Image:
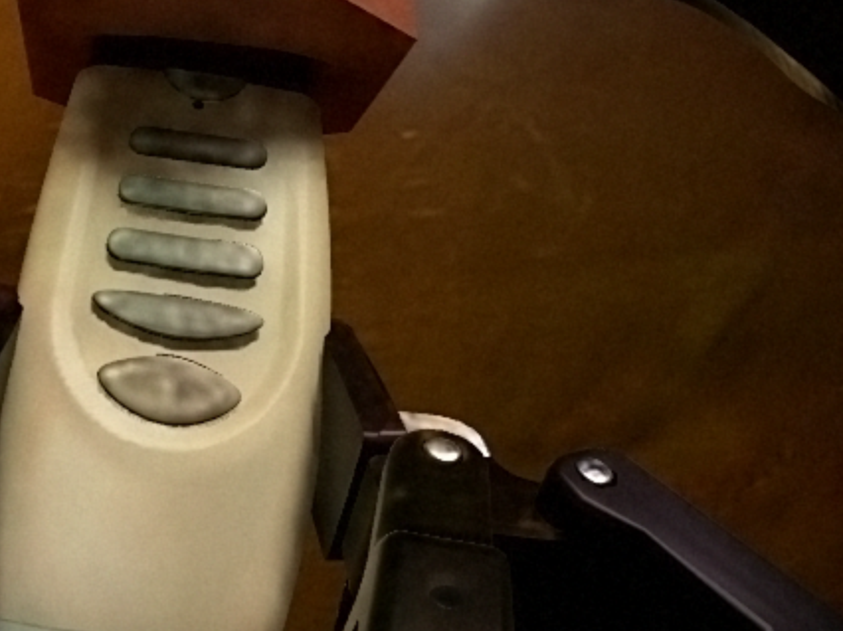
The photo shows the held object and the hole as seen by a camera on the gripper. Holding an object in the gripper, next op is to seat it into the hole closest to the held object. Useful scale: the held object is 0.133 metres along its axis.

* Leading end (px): [195, 104]
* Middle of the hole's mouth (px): [206, 72]
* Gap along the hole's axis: 7 mm
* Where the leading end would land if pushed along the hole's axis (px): [198, 75]
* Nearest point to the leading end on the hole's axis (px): [203, 101]

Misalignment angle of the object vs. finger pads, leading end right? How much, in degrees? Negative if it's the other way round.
0.9

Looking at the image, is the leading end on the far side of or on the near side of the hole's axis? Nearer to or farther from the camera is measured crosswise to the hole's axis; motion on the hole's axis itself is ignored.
Far side

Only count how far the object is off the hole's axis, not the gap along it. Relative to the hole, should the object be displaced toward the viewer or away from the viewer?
Toward the viewer

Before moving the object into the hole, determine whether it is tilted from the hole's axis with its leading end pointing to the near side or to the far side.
Far side

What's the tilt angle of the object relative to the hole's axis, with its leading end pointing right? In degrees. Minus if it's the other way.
0.7
